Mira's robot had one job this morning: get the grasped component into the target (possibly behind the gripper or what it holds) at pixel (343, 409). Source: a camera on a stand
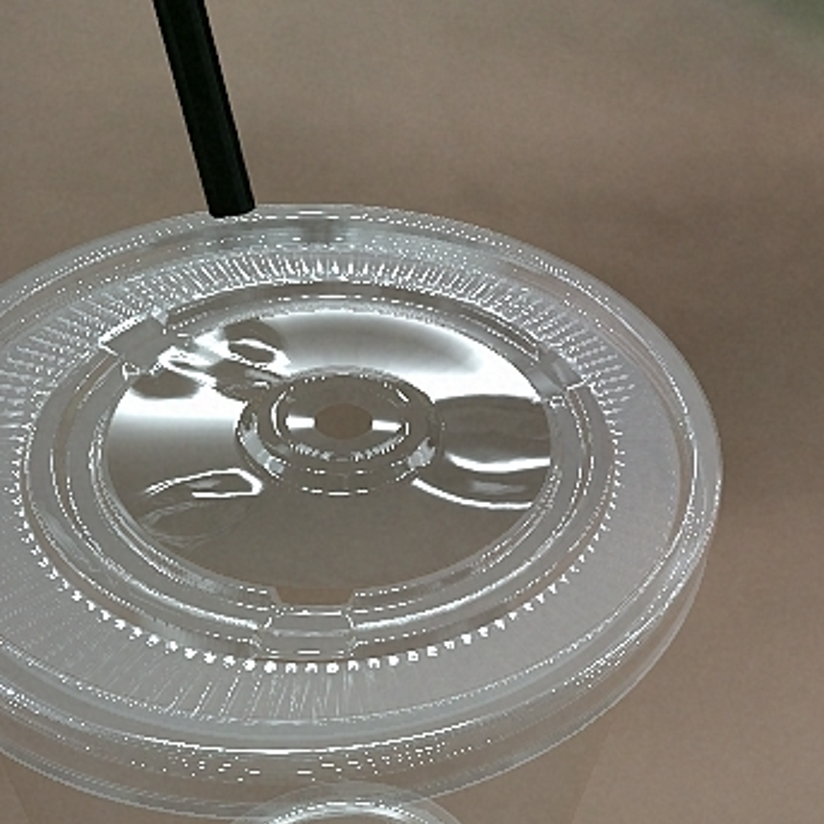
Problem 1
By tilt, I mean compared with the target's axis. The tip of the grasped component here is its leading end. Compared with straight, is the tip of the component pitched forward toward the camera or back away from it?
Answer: The tip is pitched forward toward the camera.
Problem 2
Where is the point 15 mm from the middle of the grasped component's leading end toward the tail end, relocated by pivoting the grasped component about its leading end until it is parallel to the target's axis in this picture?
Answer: (228, 110)
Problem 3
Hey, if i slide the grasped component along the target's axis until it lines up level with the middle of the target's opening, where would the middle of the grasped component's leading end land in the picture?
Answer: (237, 291)
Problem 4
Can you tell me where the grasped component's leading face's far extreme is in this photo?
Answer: (235, 206)
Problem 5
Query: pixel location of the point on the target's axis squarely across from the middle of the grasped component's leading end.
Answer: (345, 328)
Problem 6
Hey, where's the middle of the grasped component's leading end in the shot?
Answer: (233, 211)
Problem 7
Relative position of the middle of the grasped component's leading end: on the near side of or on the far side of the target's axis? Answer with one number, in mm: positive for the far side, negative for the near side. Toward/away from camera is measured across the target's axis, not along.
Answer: +25.5
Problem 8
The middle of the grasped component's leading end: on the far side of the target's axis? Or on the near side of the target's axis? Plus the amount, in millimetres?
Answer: 25.5 mm to the far side
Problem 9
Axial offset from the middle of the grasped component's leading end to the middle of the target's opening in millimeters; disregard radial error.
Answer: 13.3 mm
